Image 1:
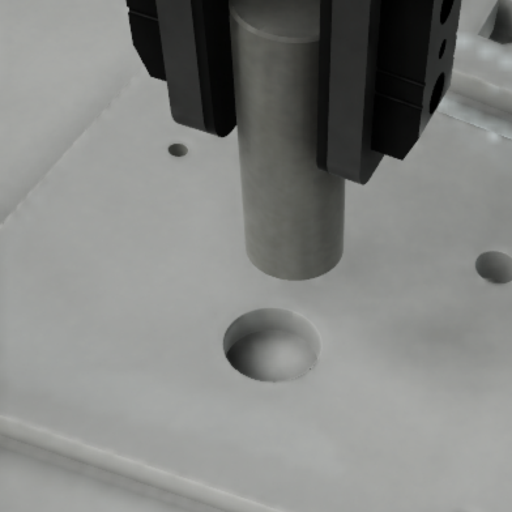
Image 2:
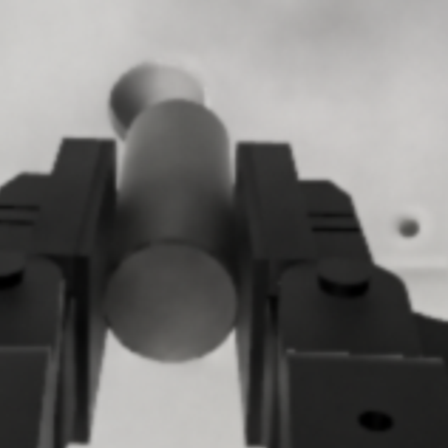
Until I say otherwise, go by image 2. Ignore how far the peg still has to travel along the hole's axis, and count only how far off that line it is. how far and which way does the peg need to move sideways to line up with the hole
2.3 mm left
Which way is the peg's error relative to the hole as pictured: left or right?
Right
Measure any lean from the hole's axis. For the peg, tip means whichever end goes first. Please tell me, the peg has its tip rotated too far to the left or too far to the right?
Too far to the right.
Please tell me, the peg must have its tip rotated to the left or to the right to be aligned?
To the left.
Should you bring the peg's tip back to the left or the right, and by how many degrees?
The left, 3°
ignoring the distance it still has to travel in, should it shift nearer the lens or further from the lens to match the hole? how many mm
further from the lens, 2.6 mm
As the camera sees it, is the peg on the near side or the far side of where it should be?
the near side
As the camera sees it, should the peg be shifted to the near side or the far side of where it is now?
the far side
